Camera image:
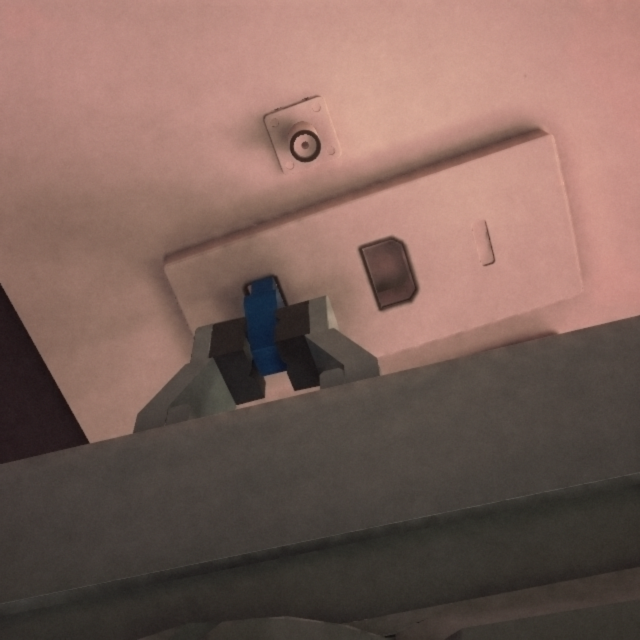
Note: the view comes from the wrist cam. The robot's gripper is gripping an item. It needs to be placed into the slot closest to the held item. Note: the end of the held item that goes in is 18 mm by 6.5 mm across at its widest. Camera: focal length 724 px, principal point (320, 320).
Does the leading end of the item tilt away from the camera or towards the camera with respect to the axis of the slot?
towards
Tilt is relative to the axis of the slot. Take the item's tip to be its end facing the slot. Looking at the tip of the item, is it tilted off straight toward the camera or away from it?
Toward
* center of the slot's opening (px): (271, 311)
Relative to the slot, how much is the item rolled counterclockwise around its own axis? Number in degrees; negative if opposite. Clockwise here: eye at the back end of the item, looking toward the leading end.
-1.1
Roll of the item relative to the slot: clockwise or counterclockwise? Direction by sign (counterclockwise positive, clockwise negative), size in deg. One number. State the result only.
-1.1
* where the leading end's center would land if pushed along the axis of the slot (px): (272, 299)
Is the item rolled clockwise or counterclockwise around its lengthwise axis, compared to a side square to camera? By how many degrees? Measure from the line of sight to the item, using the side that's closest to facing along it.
counterclockwise, 19.9°
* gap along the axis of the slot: 2.7 mm
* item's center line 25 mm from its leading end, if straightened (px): (271, 339)
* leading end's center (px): (272, 302)
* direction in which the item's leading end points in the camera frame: [-0.04, -0.61, 0.79]
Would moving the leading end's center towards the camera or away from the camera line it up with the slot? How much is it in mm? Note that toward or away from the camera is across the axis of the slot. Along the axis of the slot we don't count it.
away, 4.1 mm
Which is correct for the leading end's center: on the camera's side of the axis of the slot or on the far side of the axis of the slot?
camera's side
